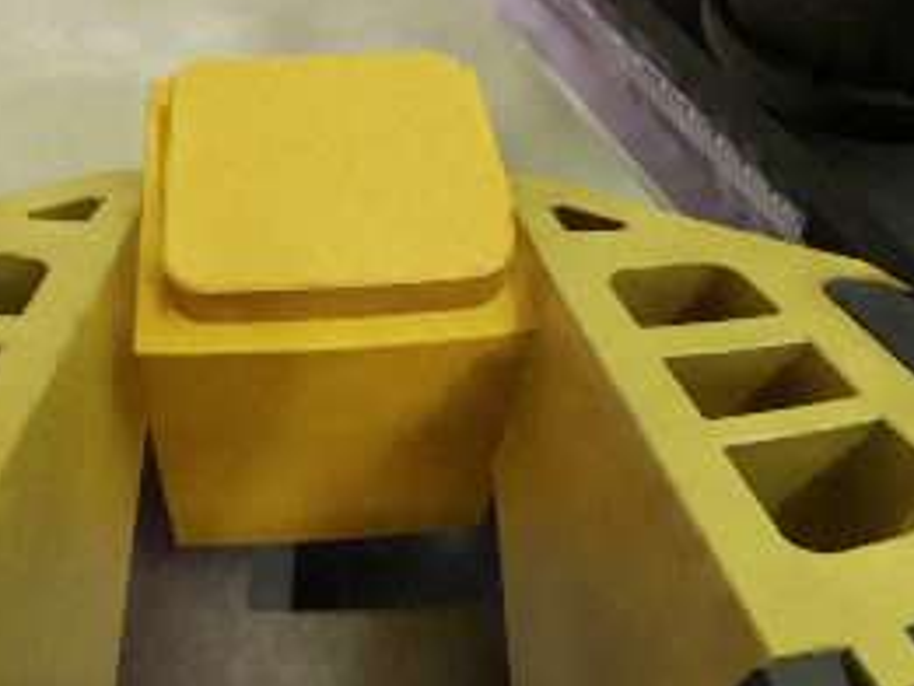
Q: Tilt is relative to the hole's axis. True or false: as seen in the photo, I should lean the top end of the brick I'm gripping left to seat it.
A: True
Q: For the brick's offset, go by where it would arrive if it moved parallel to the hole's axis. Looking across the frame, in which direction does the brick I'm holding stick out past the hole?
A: To the left.
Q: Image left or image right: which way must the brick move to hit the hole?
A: Image right
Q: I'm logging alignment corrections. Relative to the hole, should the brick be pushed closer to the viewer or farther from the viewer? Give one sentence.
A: It should be pushed closer to the viewer.
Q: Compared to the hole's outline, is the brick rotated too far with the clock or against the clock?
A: against
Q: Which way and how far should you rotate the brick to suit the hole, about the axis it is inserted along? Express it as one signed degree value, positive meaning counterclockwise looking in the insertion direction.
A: -6°
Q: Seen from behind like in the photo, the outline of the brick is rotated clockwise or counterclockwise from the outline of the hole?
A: counterclockwise
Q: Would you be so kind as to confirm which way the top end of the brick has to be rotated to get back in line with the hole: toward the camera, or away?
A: Away
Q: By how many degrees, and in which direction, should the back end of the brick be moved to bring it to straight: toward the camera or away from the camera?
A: 3°, away from the camera
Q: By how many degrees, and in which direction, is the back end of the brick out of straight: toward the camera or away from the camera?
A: 3°, toward the camera
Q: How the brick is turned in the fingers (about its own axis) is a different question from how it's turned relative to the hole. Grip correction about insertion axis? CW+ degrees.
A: +5°
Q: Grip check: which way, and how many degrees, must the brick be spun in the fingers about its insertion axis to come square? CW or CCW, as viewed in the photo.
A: CW 5°
